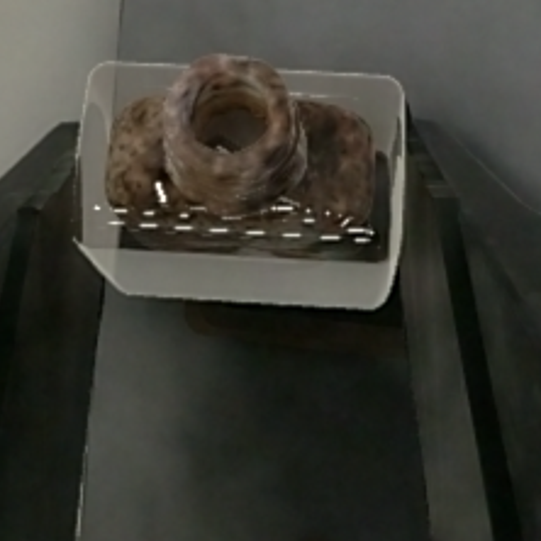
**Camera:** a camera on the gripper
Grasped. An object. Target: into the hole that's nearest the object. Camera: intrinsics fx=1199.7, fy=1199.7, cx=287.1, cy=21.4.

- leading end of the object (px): x=255, y=224
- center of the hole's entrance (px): x=339, y=256
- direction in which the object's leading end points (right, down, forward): [0.03, 0.38, 0.92]
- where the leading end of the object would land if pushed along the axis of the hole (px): x=265, y=214
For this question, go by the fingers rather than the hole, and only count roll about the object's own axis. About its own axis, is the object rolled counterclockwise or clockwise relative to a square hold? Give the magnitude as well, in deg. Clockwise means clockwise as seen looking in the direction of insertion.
clockwise, 4.9°
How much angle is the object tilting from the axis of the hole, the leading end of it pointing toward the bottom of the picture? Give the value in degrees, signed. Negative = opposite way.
+22.5
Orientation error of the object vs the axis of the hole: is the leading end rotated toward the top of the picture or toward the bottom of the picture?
down
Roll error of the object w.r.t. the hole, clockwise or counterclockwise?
counterclockwise
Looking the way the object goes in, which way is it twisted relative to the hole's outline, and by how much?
Counterclockwise, 2.8°
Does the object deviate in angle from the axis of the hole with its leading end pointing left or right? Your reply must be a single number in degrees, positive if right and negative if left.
-5.5
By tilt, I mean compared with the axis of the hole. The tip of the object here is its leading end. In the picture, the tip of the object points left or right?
left
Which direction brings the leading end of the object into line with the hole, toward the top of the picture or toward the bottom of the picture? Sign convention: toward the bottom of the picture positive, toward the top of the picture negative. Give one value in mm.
+5.4
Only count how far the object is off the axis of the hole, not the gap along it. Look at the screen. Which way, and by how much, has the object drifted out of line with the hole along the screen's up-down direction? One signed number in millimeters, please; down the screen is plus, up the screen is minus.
-5.4 mm
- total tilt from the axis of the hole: 23.3°
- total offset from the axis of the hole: 11.4 mm
